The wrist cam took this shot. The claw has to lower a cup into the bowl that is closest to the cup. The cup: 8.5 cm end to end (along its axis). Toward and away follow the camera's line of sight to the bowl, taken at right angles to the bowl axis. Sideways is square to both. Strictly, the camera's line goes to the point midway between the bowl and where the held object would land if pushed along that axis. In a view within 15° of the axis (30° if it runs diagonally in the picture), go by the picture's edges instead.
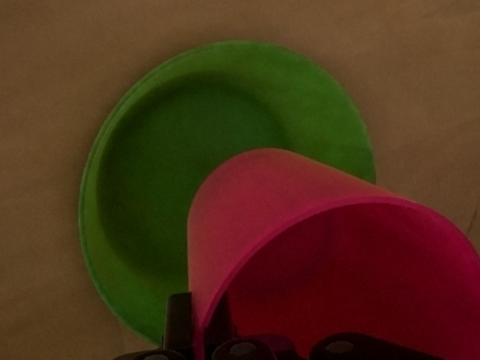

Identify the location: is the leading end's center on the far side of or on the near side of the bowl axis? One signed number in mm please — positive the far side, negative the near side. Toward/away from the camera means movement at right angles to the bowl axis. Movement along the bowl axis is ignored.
6.9
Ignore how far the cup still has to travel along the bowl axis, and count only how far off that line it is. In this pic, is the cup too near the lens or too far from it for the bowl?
Too far
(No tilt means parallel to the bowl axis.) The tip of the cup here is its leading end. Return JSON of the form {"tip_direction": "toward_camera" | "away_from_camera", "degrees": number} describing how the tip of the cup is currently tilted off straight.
{"tip_direction": "away_from_camera", "degrees": 4.2}
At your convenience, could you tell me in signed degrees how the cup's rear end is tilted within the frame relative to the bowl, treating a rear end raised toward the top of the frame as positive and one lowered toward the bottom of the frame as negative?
-10.4°
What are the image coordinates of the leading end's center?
[263, 222]
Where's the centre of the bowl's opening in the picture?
[244, 200]
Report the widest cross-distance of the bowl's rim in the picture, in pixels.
317 px
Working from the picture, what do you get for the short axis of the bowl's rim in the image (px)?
280 px
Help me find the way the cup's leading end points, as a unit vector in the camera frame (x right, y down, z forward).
[-0.30, -0.19, 0.93]
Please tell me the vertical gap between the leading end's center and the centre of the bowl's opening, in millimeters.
8.6 mm
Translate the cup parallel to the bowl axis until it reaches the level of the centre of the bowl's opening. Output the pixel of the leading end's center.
[254, 217]
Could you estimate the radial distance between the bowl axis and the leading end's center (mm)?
7.8 mm
